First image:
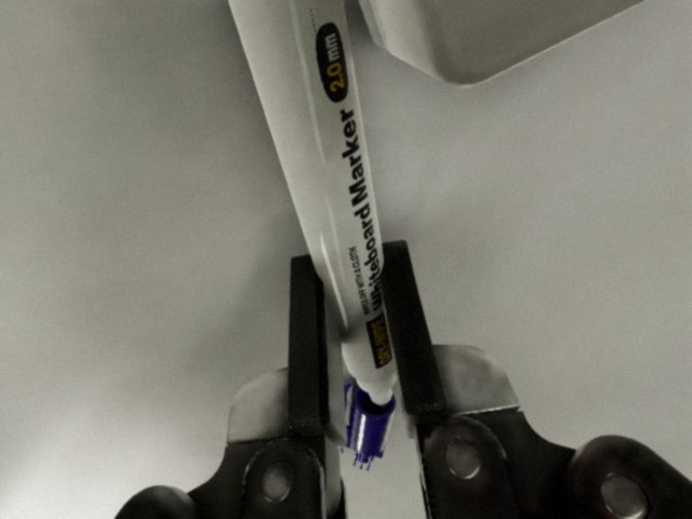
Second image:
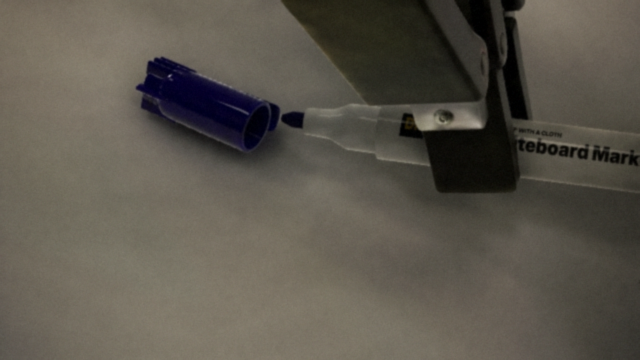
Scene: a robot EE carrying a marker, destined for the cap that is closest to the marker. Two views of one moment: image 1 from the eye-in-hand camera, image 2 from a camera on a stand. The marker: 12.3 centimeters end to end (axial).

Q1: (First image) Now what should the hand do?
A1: Swing the marker's rear end 12° right and 11° away from the camera, pivoting on its leading end. Move the marker 3 mm left and 7 mm away from the camera. Then guide it straight in.
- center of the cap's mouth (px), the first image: (375, 399)
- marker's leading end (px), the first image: (383, 404)
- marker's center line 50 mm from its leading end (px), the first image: (360, 309)
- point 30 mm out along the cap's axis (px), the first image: (386, 343)
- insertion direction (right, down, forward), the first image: [-0.07, 0.82, 0.57]
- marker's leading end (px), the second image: (280, 117)
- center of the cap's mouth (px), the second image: (256, 127)
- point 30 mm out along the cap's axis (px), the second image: (348, 166)
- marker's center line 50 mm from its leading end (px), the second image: (460, 140)
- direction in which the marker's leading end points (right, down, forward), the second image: [-0.96, -0.13, 0.25]
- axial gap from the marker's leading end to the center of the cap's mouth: 8 mm
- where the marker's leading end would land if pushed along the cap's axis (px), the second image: (255, 107)
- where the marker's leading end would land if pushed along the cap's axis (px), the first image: (380, 419)
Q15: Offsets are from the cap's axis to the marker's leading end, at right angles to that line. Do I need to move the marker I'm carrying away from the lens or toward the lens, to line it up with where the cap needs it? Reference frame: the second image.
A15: I need to move it away from the lens.
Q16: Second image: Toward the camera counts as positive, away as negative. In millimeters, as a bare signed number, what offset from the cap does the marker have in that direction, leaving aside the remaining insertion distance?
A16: 6
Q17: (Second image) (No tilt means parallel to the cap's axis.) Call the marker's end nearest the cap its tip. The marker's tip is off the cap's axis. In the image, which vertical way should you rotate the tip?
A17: Up
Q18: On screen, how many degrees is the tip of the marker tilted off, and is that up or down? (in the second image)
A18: 15°, down
